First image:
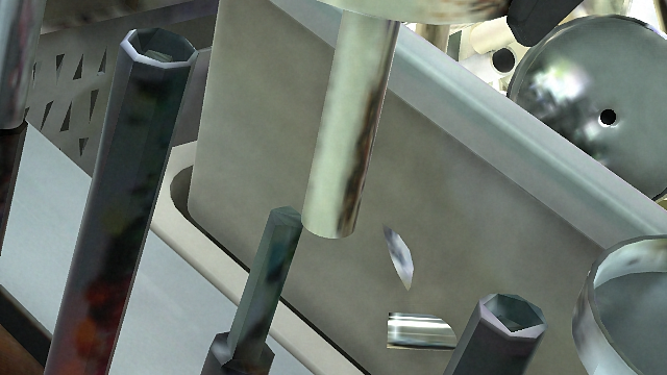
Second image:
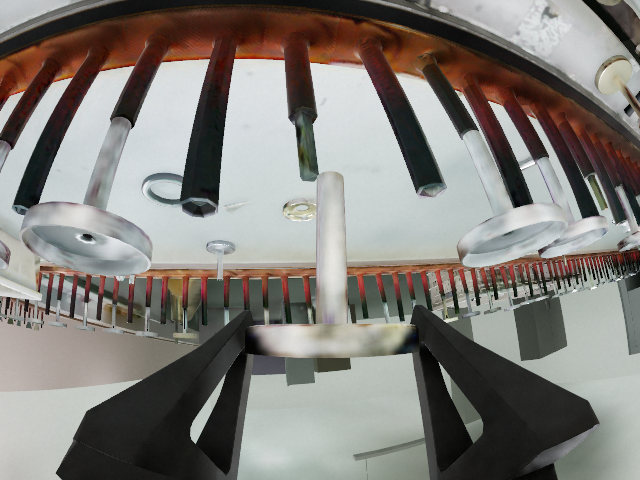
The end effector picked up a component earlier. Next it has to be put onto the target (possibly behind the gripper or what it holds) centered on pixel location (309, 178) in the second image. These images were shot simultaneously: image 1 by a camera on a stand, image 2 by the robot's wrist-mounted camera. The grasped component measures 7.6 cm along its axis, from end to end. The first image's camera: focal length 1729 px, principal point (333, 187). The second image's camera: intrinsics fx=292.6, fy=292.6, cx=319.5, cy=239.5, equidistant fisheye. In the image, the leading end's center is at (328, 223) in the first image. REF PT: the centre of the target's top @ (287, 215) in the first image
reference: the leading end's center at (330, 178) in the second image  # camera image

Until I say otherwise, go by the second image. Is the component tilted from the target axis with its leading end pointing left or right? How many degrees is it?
Right, 5 degrees

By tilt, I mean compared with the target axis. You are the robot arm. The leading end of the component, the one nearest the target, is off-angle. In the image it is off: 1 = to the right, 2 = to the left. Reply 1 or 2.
1

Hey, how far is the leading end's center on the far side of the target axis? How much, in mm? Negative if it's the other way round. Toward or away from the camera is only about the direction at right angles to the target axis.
-1.6

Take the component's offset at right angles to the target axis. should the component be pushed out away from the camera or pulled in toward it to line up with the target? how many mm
pushed out away from the camera, 1.6 mm

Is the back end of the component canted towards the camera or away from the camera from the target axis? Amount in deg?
Away, 1 degree

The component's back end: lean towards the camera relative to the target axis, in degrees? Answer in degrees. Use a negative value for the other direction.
-1

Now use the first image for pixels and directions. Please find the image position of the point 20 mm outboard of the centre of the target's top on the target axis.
(309, 142)

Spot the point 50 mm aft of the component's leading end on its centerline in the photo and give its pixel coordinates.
(370, 25)

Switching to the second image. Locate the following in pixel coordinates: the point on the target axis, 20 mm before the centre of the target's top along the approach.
(312, 216)

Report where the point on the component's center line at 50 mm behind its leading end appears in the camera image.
(331, 287)

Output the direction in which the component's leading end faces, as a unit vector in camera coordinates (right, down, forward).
[0.00, -0.93, 0.35]

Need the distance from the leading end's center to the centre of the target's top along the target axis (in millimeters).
2.5 mm

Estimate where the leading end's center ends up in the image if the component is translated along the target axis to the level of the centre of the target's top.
(329, 174)

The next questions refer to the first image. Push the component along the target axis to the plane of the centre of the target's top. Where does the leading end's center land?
(325, 232)

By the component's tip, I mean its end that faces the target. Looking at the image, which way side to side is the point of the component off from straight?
Right
